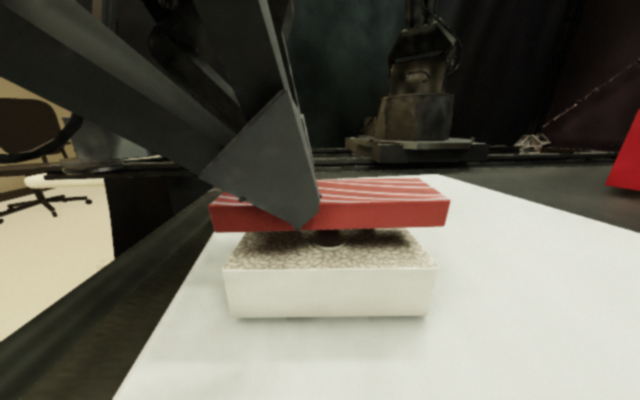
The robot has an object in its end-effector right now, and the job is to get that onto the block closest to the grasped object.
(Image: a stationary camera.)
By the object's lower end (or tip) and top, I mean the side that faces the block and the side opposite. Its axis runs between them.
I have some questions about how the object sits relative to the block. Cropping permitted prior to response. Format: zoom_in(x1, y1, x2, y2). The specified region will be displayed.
zoom_in(110, 10, 500, 400)
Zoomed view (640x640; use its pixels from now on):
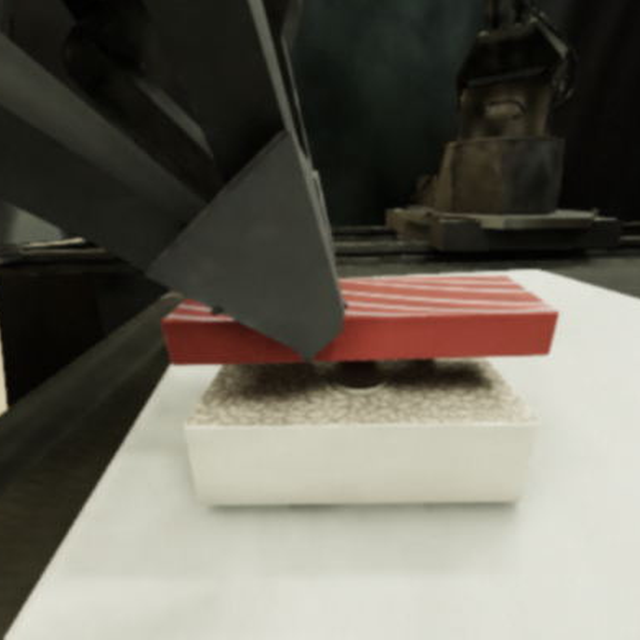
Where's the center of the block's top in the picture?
(358, 372)
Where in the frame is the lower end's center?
(359, 333)
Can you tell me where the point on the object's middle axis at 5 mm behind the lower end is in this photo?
(359, 313)
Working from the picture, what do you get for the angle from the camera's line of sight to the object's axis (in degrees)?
63 deg
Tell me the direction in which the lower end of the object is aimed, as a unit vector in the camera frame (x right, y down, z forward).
[0.02, 0.92, 0.39]
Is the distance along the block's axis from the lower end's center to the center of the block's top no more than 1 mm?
no
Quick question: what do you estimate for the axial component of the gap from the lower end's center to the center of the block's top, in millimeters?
10.3 mm
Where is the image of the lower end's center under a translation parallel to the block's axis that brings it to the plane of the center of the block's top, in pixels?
(358, 372)
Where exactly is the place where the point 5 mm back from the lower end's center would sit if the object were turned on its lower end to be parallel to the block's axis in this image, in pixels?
(359, 313)
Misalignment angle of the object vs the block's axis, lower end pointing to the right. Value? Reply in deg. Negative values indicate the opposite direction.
1
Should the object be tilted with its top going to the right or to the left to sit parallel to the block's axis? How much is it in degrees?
right, 1 deg
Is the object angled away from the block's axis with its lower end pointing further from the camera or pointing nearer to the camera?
further
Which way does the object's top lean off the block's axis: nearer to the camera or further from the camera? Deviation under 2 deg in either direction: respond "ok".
nearer
